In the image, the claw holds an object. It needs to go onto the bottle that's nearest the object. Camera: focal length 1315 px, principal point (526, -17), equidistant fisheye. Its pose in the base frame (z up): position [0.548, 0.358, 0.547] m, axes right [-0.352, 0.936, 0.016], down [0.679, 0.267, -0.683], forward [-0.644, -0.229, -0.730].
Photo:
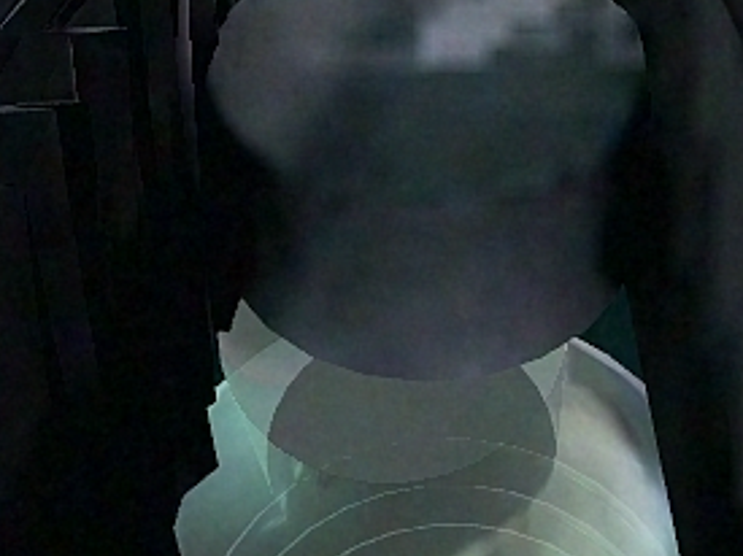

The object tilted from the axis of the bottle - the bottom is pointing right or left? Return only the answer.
left

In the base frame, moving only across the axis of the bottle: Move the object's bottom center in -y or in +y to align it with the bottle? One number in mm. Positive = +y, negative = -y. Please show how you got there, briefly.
Move right ≈ -2.9 mm, along [-0.48, 0.87, 0.00]
Move away from the camera ≈ -3.0 mm, along [-0.87, -0.48, 0.00]
y: -2.9 × 0.87 + -3.0 × -0.48 = -1.1 mm
So: -1.1

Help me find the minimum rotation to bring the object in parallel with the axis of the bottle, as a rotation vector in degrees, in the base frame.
[-3, 13, 0]

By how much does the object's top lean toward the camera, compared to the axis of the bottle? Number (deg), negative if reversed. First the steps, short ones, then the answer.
If it were straight, the object would be seen about 32° from end-on
It's seen about 45° from end-on
Its top leans 45 - 32 = 13° away from the camera, so its bottom points toward the camera
So: -13

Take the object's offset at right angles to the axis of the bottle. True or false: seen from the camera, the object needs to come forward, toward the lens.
True

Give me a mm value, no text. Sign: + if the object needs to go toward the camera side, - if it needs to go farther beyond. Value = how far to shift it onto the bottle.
3.0

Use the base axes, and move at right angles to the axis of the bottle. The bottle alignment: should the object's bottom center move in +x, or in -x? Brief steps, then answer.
Move right ≈ -2.9 mm, along [-0.48, 0.87, 0.00]
Move away from the camera ≈ -3.0 mm, along [-0.87, -0.48, 0.00]
x: -2.9 × -0.48 + -3.0 × -0.87 = 4.0 mm
So: +x

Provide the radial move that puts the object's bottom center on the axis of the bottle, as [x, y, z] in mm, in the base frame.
[4.0, -1.0, 0.0]

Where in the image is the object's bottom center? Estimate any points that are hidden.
(428, 232)

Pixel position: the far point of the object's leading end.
(409, 104)

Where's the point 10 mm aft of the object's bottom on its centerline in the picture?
(427, 104)

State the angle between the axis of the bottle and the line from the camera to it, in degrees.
29 degrees

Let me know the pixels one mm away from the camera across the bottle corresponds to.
13.9

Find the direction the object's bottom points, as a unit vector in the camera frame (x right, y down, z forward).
[-0.04, 0.83, 0.55]

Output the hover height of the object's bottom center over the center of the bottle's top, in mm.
5.1 mm

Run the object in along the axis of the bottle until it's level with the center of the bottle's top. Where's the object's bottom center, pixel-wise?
(432, 274)
